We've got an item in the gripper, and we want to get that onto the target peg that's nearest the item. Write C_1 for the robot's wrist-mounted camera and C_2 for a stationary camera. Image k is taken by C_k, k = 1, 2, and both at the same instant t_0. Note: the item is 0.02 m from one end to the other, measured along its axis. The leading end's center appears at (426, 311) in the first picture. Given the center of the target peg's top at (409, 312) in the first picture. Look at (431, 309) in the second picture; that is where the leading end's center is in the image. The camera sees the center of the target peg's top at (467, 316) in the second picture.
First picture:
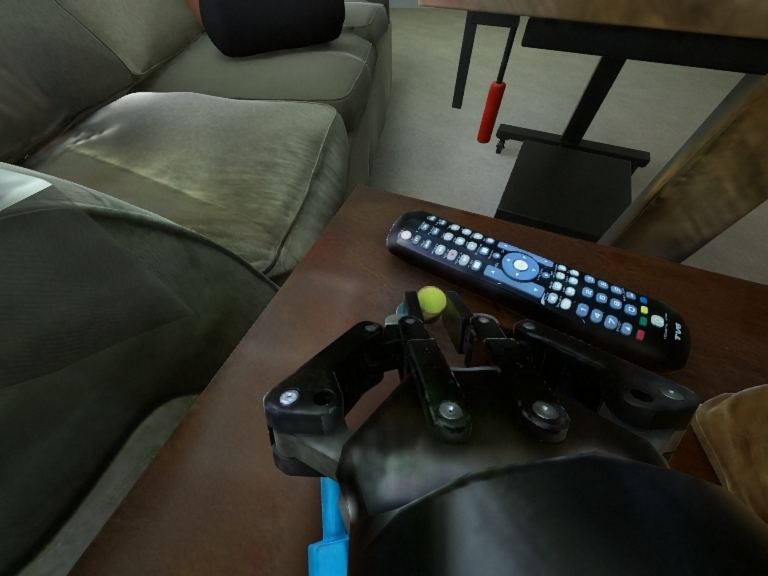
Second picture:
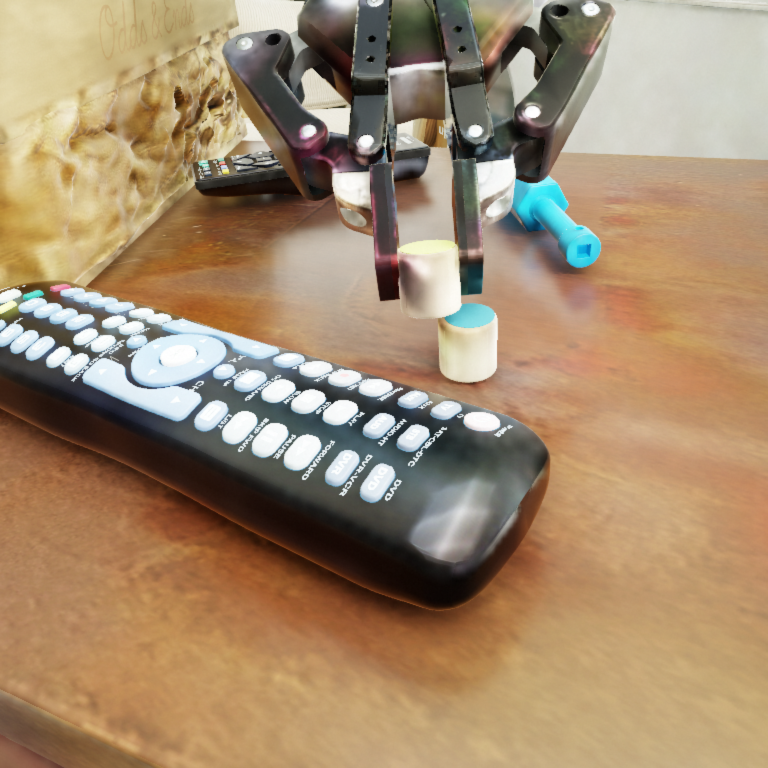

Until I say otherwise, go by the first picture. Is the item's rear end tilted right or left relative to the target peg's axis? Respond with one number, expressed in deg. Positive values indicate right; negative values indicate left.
+3

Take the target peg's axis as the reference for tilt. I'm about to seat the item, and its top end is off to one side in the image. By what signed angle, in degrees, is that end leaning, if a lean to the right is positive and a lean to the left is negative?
3°

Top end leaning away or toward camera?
toward
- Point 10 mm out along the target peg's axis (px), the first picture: (410, 304)
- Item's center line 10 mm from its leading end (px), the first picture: (429, 305)
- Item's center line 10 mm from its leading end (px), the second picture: (429, 277)
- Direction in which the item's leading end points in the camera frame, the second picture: [0.09, 0.90, 0.42]
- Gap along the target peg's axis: 2.5 mm
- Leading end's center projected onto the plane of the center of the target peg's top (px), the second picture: (431, 316)
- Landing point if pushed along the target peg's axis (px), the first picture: (426, 313)
